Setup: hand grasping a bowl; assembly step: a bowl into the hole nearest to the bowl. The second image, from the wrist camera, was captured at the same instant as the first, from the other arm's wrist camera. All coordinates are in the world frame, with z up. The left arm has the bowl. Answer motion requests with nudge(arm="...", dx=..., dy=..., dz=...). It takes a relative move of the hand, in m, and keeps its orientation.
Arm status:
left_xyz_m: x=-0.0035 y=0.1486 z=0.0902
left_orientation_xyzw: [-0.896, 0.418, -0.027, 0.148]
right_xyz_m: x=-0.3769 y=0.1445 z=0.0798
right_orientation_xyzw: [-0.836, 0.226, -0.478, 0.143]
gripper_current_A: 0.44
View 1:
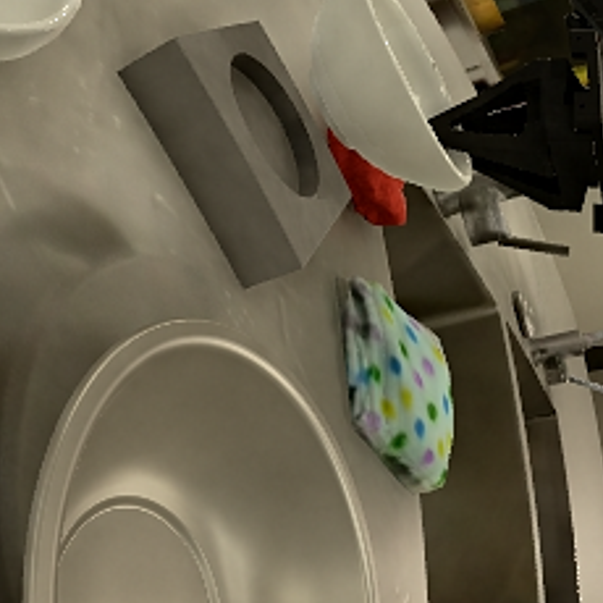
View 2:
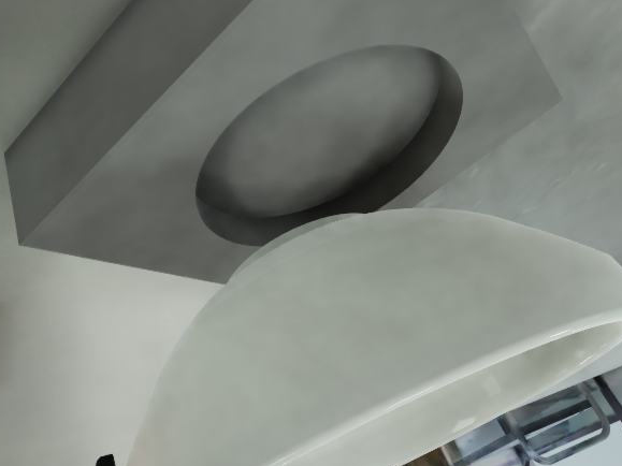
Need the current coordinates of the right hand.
x=-0.3769 y=0.1445 z=0.0798

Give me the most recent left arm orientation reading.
[-0.896, 0.418, -0.027, 0.148]
